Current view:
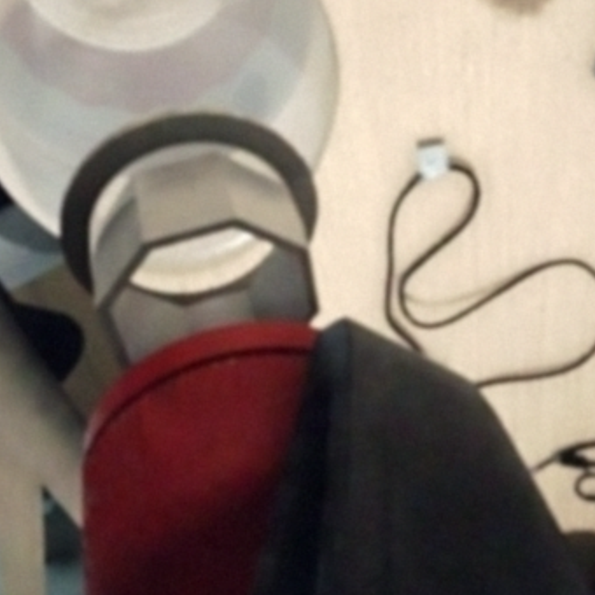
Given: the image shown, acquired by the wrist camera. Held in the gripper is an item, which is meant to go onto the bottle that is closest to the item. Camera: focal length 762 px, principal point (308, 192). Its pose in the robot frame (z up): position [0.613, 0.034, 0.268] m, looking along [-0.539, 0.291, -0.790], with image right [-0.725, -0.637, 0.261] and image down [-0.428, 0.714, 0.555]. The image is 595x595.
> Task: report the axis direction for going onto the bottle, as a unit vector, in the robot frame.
[0.00, 0.00, -1.00]
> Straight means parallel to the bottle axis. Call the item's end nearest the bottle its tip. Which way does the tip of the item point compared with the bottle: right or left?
Right
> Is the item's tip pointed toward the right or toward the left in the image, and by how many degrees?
Toward the right, 2°
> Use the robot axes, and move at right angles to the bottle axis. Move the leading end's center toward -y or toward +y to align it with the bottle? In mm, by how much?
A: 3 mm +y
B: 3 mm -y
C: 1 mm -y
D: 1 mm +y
B
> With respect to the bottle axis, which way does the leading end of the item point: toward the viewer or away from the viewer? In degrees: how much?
Away, 2°
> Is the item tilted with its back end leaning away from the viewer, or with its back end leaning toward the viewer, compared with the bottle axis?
Toward
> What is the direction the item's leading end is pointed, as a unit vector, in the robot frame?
[-0.06, -0.01, -1.00]
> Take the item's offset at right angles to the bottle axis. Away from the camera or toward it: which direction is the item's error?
Away from the camera.
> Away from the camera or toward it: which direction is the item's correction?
Toward the camera.
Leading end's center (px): (244, 437)
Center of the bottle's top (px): (215, 311)
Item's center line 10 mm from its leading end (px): (260, 527)
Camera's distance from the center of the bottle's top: 8.7 cm
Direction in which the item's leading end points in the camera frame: [-0.22, -0.53, 0.82]
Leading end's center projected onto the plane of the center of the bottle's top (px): (219, 335)
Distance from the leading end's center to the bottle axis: 4 mm
